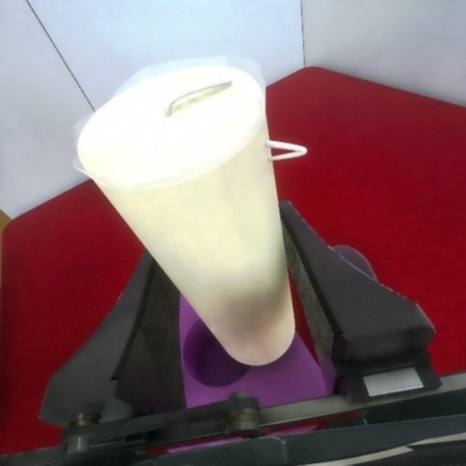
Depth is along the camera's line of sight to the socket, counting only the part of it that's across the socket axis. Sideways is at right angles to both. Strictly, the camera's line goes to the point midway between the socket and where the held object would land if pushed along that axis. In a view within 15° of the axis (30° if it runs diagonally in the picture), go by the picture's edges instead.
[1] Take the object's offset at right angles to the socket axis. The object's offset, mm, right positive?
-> 26.7 mm
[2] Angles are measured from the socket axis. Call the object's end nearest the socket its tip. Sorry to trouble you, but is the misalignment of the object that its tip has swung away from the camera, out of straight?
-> Yes
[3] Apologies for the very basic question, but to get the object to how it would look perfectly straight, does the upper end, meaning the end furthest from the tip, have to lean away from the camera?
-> Yes
